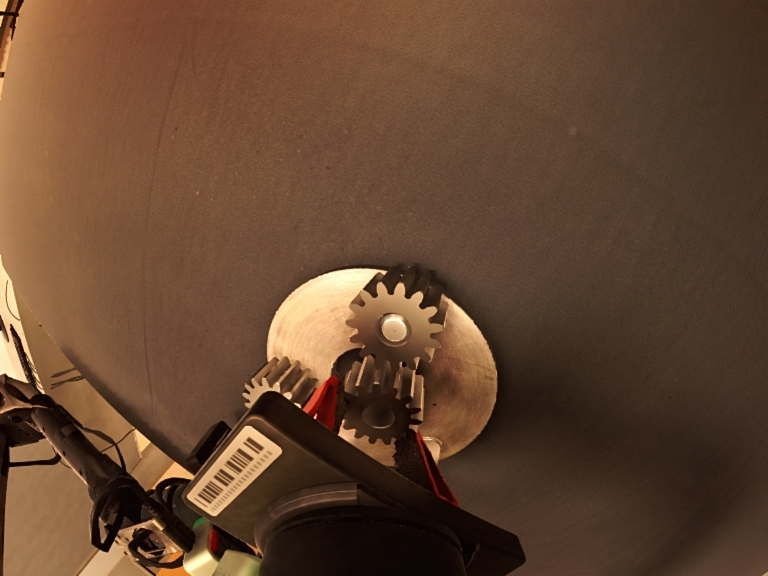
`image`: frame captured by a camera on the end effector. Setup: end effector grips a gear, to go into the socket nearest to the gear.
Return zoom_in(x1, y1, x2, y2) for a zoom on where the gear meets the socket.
zoom_in(300, 240, 530, 470)
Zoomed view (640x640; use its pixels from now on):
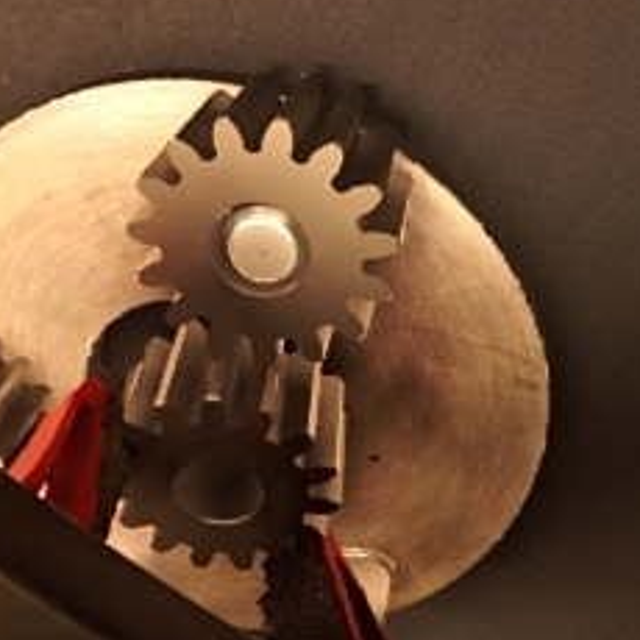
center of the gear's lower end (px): (236, 402)
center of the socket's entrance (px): (202, 407)
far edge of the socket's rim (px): (166, 487)
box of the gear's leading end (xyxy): [129, 311, 345, 481]
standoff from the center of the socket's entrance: 5 mm
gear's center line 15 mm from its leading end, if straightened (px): (215, 449)
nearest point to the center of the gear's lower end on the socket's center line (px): (195, 422)
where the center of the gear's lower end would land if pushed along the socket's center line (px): (242, 388)
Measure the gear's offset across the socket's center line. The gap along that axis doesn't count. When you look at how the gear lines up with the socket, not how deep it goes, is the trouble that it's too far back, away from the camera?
No
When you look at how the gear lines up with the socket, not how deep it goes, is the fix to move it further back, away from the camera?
Yes
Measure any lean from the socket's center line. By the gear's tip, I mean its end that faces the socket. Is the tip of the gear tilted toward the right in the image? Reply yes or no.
no
